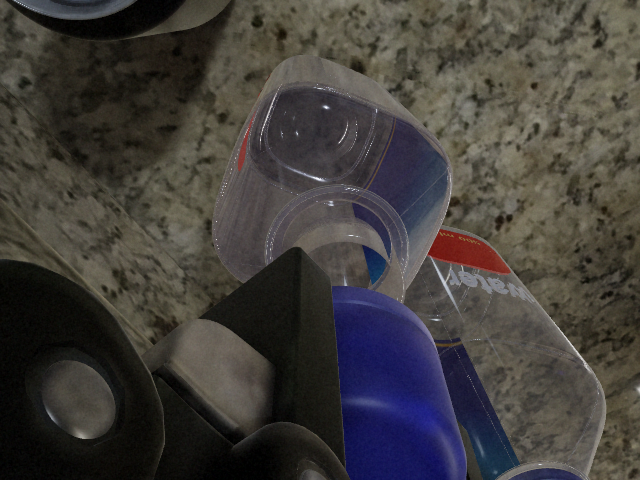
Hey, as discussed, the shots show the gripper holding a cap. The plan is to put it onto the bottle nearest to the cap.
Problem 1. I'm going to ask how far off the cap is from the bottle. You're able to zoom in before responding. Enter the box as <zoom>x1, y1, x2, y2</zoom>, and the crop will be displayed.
<zoom>180, 100, 560, 480</zoom>
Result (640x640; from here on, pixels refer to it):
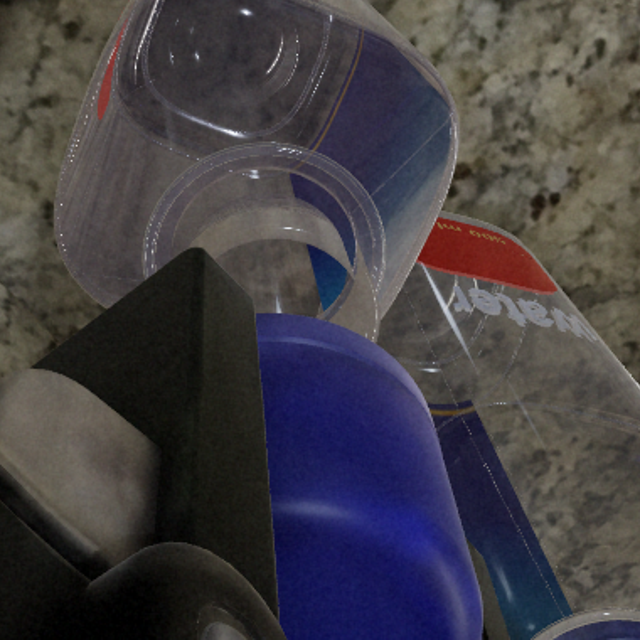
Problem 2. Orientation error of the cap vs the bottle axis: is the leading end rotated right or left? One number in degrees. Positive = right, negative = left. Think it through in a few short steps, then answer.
Leading end at (267, 456)
10 mm back along its center line: (271, 533)
If it were straight, that would be at (273, 527)
The difference has a component of 3.6 px left
At about 12.18 px/mm, that's 3.6 / 12.18 = 0.3 mm
Its back end leans asin(0.3 / 10) = 2° that way, so its leading end points right
So: +2
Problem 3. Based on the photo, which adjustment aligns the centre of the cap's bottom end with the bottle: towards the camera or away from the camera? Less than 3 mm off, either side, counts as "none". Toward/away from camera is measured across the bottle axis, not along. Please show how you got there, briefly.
Leading end at (267, 456), bottle at (273, 323)
Gap along the axis ≈ 27.3 mm
Pushed straight on, it lands at (254, 322)
Its miss has a component of 3.9 px towards the camera
Scale that way ≈ 7.62 px/mm
Offset = 3.9 / 7.62 = 0.5 mm
So: none
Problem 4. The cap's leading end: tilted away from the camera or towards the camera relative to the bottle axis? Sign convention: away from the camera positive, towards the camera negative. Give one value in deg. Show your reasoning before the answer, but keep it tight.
If it were straight, the cap would be seen about 34° from end-on
It's seen about 38° from end-on
Its back end leans 38 - 34 = 4° away from the camera, so its leading end points towards the camera
So: -4
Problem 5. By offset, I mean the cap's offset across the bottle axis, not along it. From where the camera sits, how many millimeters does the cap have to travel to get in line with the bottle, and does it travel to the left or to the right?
2.2 mm, to the right
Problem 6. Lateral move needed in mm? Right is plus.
2.2 mm
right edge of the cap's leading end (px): (434, 440)
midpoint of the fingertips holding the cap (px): (259, 456)
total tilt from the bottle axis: 4 deg
